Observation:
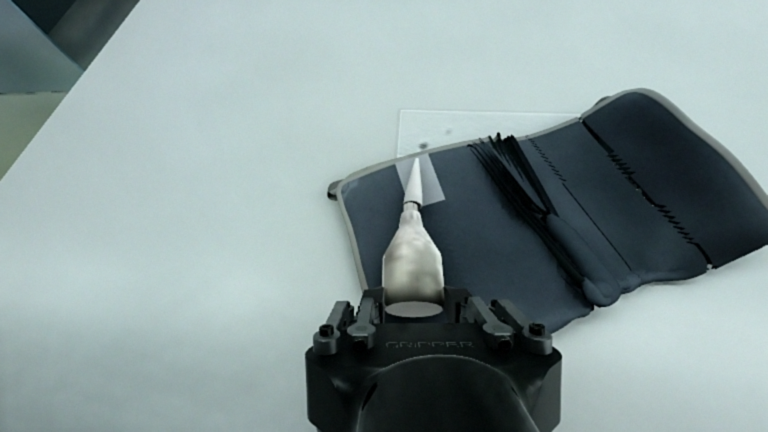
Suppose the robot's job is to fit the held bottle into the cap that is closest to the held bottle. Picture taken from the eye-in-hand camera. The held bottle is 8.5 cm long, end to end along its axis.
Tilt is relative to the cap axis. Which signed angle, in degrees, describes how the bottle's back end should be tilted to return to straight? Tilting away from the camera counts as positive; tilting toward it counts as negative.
+2°
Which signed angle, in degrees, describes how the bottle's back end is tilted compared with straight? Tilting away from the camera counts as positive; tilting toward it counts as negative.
-2°
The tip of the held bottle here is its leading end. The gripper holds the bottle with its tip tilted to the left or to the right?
The tip is tilted to the left.
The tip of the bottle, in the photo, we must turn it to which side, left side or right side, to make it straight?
right
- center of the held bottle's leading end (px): (410, 206)
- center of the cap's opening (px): (412, 205)
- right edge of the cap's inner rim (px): (420, 206)
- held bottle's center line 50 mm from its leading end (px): (412, 262)
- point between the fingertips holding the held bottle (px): (412, 287)
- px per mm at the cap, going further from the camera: 0.6
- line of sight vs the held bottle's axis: 56°
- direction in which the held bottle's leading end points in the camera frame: [0.02, -0.85, 0.53]
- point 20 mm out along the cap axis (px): (410, 226)
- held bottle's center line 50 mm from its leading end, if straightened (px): (404, 262)
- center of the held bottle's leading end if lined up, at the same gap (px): (412, 207)
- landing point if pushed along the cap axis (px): (410, 204)
